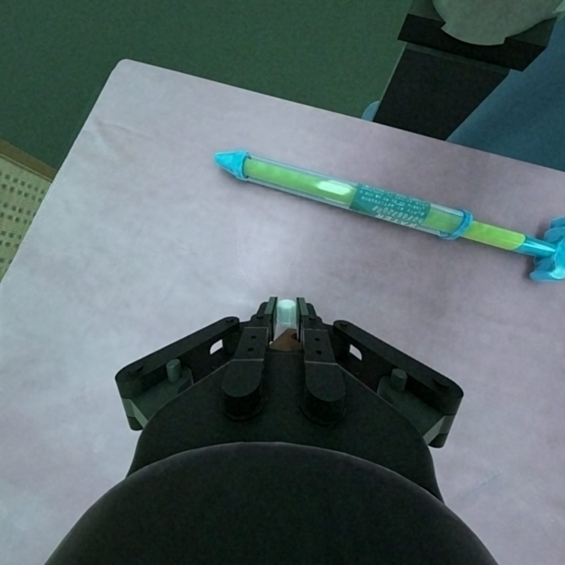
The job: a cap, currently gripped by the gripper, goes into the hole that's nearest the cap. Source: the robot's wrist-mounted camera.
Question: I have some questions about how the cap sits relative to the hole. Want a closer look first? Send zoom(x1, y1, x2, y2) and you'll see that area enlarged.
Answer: zoom(240, 280, 340, 380)
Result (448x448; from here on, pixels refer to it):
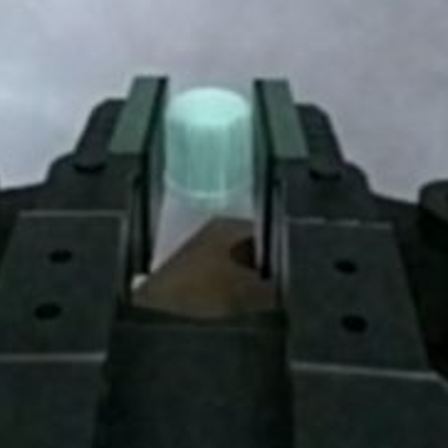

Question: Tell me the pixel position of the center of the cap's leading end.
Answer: x=209, y=182

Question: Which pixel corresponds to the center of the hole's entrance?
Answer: x=275, y=251

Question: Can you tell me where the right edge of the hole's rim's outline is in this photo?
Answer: x=322, y=250

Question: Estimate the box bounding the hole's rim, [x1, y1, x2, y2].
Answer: [228, 233, 322, 272]

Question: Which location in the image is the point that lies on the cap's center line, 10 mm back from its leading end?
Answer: x=208, y=137

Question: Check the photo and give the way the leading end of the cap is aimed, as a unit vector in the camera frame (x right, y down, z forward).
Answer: [0.03, 0.93, 0.36]

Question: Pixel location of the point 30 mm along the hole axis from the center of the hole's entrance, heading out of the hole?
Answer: x=269, y=104

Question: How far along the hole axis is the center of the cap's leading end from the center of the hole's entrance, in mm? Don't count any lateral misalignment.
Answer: 15.8 mm

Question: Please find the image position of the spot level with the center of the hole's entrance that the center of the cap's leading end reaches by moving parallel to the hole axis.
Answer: x=213, y=260

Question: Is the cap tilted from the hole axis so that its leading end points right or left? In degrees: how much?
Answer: 2 degrees left

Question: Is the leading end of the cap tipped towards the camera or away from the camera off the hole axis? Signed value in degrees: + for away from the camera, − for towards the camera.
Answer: +15

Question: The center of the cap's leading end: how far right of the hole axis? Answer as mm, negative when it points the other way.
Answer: -12.2

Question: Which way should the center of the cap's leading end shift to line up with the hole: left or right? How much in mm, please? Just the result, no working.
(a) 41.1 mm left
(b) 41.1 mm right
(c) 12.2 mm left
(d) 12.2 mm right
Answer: d
